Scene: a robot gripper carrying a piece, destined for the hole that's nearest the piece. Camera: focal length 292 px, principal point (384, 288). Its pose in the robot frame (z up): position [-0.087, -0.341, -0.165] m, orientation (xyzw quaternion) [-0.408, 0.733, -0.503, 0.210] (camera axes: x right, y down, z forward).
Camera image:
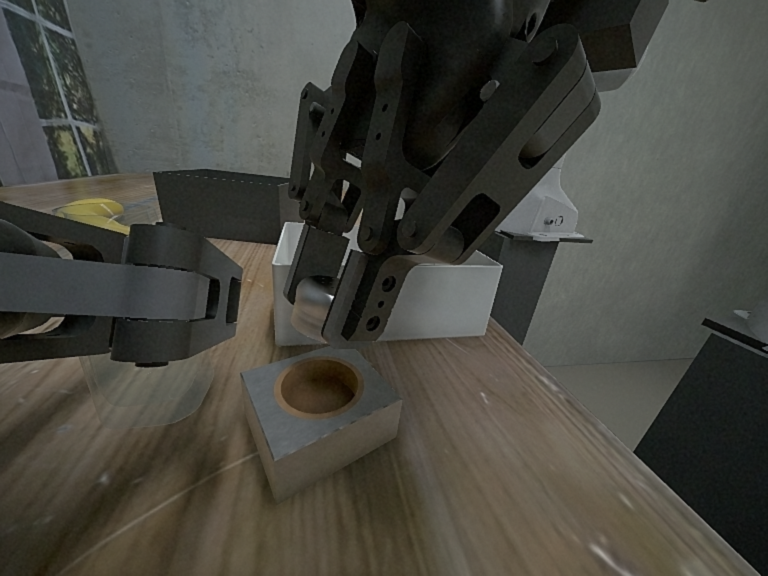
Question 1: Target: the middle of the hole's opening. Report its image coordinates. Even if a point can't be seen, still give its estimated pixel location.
(320, 383)

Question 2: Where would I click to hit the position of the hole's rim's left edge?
(281, 385)

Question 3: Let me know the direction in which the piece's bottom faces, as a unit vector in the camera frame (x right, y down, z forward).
[-0.29, 0.93, 0.23]

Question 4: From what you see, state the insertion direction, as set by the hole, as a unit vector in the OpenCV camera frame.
[-0.10, 0.91, 0.41]

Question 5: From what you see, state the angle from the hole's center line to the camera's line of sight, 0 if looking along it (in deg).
48

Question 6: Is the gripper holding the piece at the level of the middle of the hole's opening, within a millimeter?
No

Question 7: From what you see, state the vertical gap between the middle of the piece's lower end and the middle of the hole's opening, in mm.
27

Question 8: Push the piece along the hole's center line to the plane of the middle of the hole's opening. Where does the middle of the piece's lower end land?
(326, 372)

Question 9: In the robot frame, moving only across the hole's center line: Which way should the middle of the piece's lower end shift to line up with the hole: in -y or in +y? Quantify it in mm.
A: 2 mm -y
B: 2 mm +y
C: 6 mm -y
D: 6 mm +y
D

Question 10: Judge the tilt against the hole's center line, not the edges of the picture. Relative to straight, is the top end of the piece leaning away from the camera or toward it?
It leans 8 degrees away from the camera.

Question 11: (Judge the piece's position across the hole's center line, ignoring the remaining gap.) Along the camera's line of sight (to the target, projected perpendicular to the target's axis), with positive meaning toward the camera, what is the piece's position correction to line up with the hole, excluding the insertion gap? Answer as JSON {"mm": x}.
{"mm": 8}

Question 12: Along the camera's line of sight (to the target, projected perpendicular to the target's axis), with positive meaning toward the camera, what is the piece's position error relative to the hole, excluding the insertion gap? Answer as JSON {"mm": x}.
{"mm": -8}

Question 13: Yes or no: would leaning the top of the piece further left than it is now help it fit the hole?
yes

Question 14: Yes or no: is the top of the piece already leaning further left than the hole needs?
no

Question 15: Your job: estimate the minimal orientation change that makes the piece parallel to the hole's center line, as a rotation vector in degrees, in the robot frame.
[-15, -1, 0]

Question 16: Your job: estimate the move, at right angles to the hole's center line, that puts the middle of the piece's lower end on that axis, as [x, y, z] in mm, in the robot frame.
[-5.6, 5.8, 0.0]
